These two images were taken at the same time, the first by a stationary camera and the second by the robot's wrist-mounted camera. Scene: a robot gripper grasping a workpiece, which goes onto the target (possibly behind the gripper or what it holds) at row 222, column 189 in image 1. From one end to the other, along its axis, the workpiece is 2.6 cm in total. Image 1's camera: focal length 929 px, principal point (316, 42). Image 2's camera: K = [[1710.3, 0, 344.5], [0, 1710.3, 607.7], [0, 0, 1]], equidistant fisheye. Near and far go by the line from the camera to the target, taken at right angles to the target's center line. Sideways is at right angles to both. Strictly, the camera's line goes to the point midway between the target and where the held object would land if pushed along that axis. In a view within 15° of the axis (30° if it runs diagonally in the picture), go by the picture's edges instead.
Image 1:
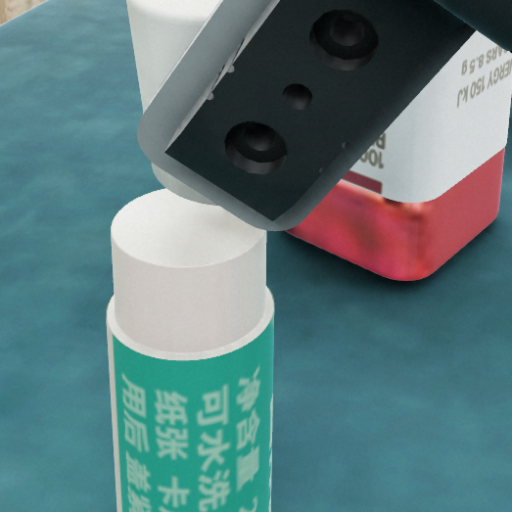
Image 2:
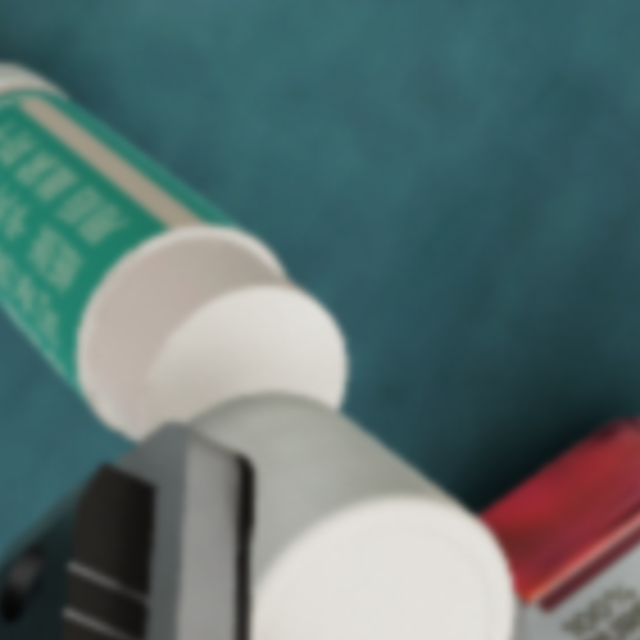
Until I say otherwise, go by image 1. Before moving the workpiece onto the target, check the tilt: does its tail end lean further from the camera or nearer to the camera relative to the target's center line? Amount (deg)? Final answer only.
6 deg nearer
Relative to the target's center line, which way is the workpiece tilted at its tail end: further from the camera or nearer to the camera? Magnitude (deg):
6 deg nearer
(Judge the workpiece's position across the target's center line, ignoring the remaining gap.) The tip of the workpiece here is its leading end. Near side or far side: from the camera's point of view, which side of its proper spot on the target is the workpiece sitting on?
Near side
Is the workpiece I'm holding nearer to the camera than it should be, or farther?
It's nearer than it should be.
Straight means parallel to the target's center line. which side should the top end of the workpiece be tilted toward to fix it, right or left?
right
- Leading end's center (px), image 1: (244, 151)
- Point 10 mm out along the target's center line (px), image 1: (187, 159)
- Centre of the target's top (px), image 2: (247, 393)
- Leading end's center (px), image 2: (256, 521)
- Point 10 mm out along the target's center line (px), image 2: (295, 436)
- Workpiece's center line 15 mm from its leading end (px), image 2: (323, 588)
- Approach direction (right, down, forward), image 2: [-0.48, -0.50, 0.72]
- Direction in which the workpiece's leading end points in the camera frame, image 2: [-0.42, -0.42, 0.81]
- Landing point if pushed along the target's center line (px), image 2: (199, 462)
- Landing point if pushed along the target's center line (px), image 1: (244, 230)
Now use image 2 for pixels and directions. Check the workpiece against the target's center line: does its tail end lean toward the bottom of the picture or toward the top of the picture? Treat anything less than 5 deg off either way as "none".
none
